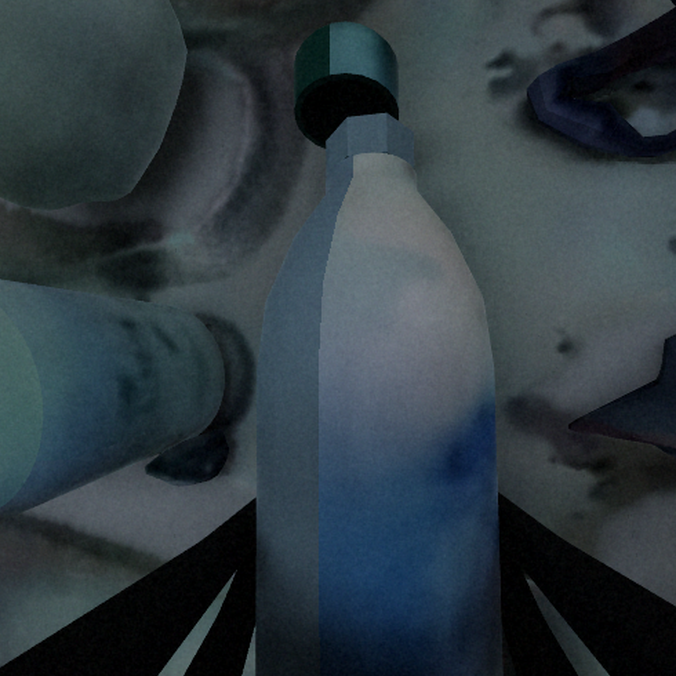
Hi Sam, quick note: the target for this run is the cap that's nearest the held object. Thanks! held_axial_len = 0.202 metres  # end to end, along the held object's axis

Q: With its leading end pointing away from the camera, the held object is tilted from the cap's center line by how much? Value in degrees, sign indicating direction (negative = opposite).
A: 5
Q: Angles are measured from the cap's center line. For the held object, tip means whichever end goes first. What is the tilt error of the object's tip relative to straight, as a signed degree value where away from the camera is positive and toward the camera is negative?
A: +5°
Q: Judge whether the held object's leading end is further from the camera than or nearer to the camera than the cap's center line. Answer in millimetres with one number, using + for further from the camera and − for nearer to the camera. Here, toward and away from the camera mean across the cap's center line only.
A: -2.4
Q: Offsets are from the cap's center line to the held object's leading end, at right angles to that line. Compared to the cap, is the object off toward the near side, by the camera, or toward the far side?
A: Toward the near side, 2.4 mm.
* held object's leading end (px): [370, 149]
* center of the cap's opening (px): [347, 119]
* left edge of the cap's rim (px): [300, 120]
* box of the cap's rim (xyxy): [300, 80, 392, 149]
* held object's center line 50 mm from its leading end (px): [372, 303]
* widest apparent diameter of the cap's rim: 93 px
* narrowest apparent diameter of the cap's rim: 69 px
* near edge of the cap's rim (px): [344, 79]
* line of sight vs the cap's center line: 54°
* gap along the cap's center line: 11.1 mm
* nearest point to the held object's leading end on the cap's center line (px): [347, 154]
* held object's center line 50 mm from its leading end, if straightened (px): [371, 305]
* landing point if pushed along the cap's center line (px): [370, 114]
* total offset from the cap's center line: 7.9 mm
